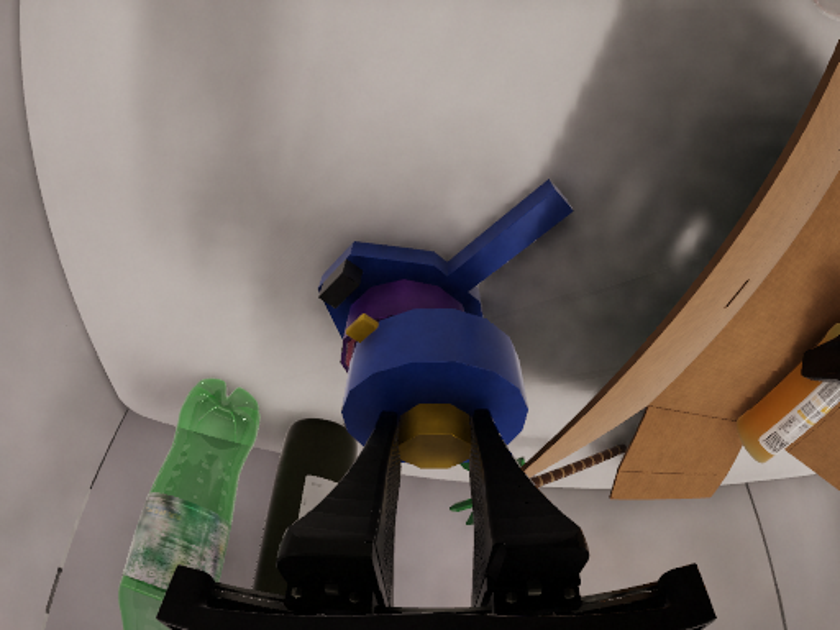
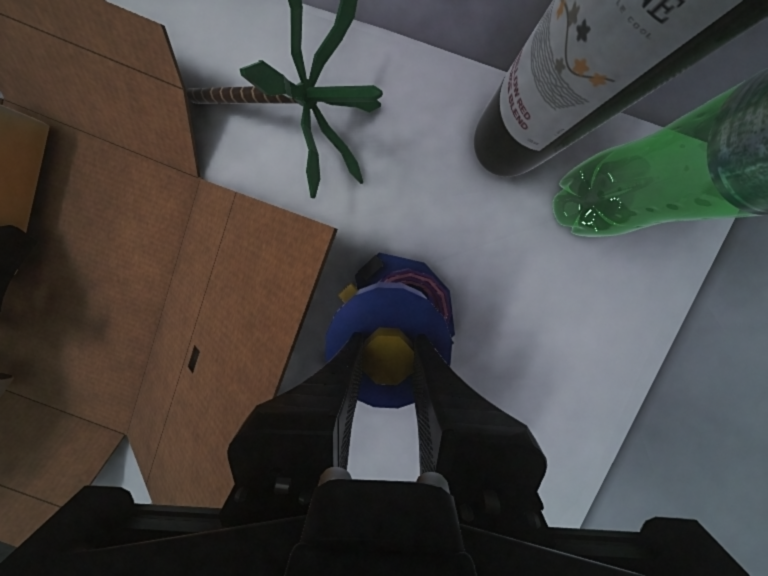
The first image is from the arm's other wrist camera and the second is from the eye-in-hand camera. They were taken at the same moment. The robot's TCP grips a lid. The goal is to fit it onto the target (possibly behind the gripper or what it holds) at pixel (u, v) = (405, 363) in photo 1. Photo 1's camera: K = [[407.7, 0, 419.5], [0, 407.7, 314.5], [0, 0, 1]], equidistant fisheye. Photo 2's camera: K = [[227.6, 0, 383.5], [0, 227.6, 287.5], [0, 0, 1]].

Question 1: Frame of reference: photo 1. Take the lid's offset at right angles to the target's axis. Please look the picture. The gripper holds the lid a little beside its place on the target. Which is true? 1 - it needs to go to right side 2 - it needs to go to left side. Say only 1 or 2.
2
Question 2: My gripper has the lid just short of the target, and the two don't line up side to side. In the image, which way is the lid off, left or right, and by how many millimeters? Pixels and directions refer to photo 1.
Right, 13 mm
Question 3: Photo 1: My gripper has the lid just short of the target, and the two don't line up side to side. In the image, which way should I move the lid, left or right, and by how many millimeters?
Left, 13 mm
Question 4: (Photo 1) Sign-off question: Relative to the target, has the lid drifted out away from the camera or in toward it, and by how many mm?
In toward the camera, 13 mm
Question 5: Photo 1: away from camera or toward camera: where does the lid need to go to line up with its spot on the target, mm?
away from camera, 13 mm
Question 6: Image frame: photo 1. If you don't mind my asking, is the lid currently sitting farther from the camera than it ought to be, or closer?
closer
